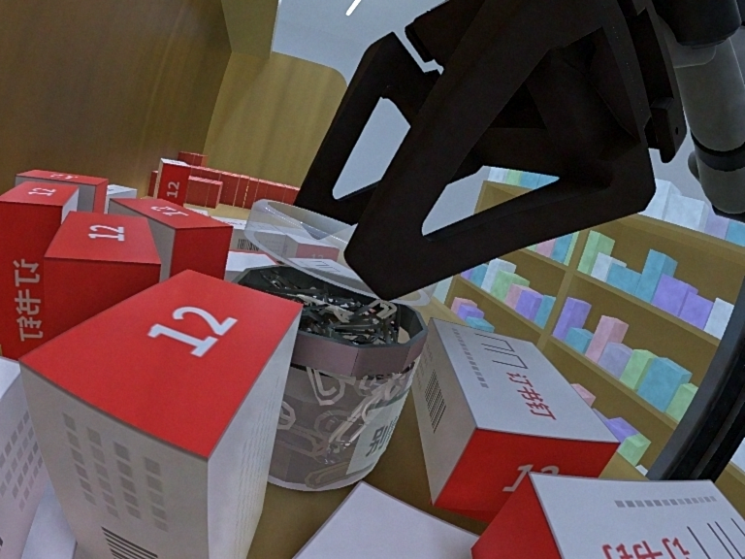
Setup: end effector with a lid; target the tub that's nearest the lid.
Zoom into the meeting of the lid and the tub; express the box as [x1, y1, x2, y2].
[160, 169, 550, 559]
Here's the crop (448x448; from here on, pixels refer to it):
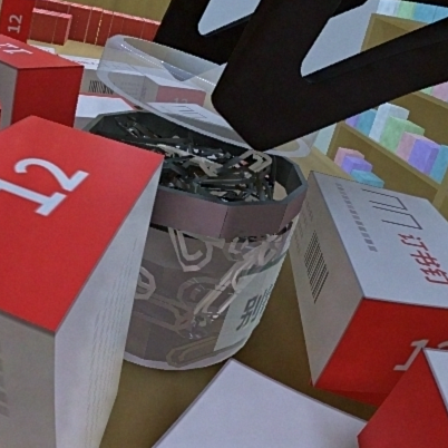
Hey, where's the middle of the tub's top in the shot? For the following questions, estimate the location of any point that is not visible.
[197, 148]
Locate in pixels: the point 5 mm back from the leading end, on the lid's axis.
[212, 87]
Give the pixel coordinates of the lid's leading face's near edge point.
[198, 132]
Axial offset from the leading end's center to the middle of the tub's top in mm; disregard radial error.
6 mm
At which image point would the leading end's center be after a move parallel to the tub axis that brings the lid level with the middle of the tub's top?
[199, 128]
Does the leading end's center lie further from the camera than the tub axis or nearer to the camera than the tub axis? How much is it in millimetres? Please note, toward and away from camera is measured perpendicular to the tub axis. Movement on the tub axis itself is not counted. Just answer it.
further, 15 mm
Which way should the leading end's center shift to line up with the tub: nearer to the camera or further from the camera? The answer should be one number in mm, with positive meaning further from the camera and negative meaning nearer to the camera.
-15
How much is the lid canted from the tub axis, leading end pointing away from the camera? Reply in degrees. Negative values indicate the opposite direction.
-3
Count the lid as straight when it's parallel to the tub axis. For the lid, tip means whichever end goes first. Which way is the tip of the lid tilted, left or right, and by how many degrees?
Left, 6 degrees
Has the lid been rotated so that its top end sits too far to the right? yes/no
yes
